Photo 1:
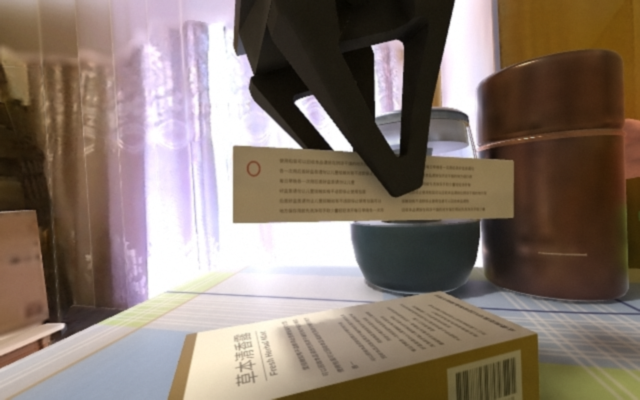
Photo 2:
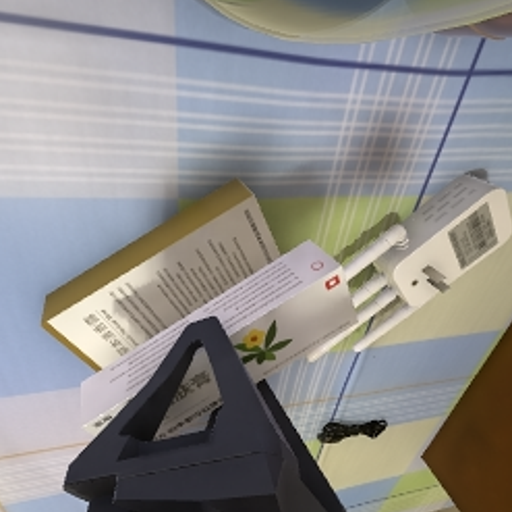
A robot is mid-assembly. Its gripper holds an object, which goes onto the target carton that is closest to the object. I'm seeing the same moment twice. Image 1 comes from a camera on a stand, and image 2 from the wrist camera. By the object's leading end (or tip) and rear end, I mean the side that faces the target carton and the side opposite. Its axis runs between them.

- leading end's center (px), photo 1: (374,217)
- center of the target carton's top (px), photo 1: (352,333)
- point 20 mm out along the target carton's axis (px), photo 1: (350,288)
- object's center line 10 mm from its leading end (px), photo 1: (374,196)
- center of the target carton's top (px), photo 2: (171,298)
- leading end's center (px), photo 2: (209,335)
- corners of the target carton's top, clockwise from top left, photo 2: (38,325), (254,193), (289,274), (105,380)
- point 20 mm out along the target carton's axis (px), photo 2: (176,318)
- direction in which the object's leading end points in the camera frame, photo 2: [-0.30, -0.57, 0.77]
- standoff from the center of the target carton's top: 49.8 mm
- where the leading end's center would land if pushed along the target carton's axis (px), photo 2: (189,283)
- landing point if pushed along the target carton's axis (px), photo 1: (379,324)

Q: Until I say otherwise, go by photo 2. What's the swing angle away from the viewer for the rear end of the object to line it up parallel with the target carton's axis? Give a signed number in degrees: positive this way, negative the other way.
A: +1

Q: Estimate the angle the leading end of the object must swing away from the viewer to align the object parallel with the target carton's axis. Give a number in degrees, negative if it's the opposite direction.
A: -1

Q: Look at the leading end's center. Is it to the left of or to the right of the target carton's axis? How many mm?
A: 13.6 mm right

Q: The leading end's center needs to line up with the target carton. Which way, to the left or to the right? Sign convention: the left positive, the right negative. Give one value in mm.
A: +13.6

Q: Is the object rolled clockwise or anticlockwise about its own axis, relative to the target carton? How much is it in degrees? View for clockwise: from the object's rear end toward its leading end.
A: 0 degrees

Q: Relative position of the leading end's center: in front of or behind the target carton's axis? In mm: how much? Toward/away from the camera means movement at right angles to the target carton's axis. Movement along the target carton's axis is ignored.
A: 6.7 mm in front

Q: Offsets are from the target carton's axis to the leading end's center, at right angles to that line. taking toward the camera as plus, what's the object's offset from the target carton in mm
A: +6.7 mm

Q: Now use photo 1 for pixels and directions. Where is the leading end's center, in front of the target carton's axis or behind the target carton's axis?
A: behind

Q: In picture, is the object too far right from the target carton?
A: Yes

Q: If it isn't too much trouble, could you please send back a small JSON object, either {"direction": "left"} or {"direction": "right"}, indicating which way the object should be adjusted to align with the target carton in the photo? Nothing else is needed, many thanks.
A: {"direction": "left"}
